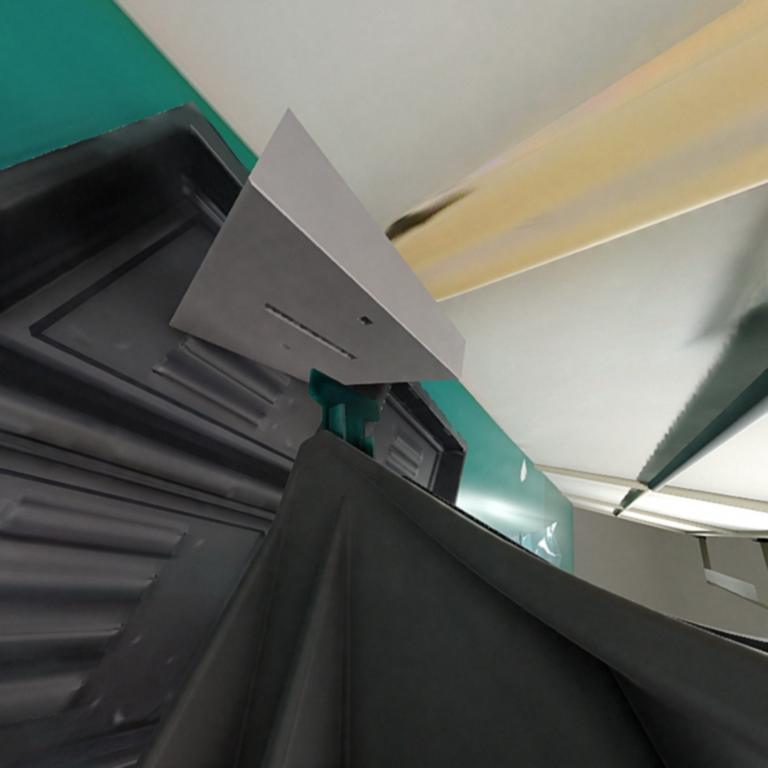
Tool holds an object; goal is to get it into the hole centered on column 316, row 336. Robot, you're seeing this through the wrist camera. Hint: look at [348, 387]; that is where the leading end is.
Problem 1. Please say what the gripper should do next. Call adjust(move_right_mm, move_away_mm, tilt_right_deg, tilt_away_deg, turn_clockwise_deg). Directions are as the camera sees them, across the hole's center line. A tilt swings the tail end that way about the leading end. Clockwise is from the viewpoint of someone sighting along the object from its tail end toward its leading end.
adjust(-22.8, -2.3, -13, 18, -4)
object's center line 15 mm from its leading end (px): [349, 414]
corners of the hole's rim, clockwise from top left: [260, 307], [267, 302], [358, 358], [350, 359]
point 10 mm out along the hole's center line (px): [310, 354]
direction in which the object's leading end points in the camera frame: [-0.10, -0.86, 0.49]
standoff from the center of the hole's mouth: 20.3 mm
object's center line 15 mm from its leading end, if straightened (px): [341, 415]
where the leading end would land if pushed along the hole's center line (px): [358, 352]
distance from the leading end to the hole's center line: 22.9 mm
